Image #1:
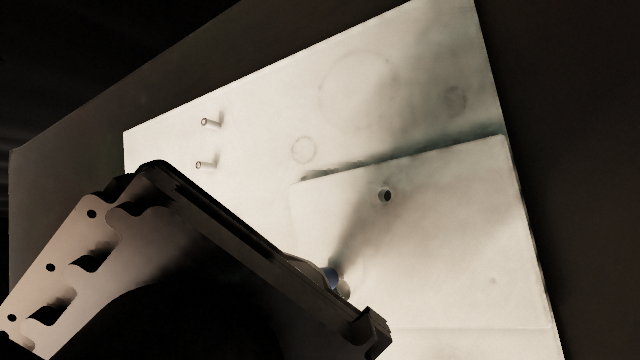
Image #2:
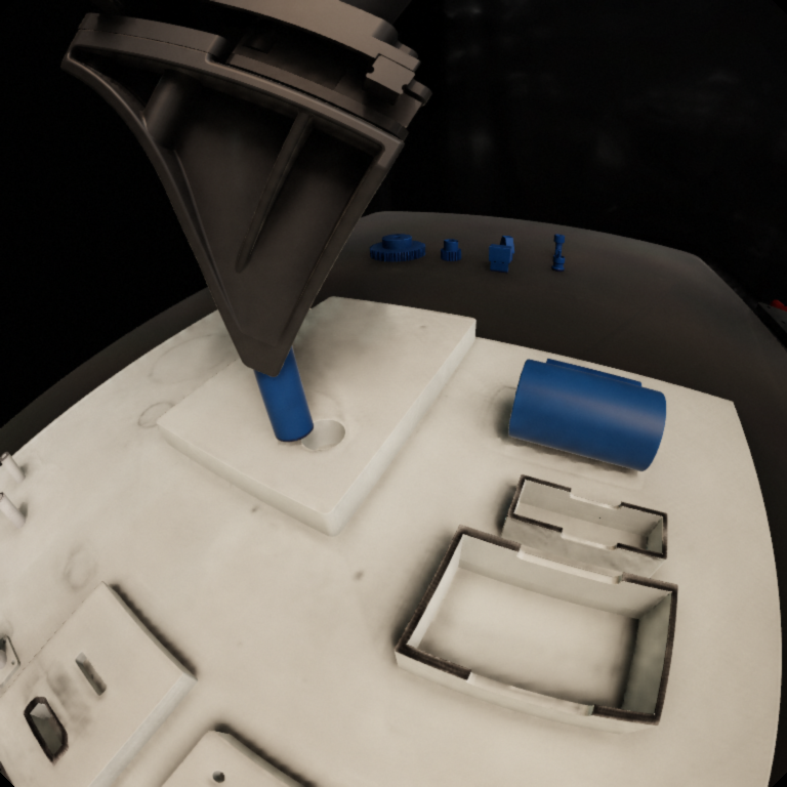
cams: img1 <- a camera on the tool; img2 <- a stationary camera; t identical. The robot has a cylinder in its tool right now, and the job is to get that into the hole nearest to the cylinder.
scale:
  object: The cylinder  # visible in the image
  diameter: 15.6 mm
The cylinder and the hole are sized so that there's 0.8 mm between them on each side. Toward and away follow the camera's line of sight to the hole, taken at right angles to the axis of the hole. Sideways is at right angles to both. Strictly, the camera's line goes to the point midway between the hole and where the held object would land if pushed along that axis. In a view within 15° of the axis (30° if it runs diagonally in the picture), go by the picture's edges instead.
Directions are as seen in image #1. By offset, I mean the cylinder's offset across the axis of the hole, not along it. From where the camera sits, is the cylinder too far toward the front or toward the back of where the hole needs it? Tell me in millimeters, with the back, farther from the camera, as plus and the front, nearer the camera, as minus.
+2 mm
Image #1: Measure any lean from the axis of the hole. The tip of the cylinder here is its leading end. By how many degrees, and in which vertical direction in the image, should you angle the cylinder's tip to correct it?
5° up
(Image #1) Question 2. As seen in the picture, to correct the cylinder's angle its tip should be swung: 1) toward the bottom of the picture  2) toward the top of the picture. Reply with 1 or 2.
2
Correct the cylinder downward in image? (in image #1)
Yes
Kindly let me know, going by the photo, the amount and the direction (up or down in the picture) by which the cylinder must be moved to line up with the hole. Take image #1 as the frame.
Down, 10 mm
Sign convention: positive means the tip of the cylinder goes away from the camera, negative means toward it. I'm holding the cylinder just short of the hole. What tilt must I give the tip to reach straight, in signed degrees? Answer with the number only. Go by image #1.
-7
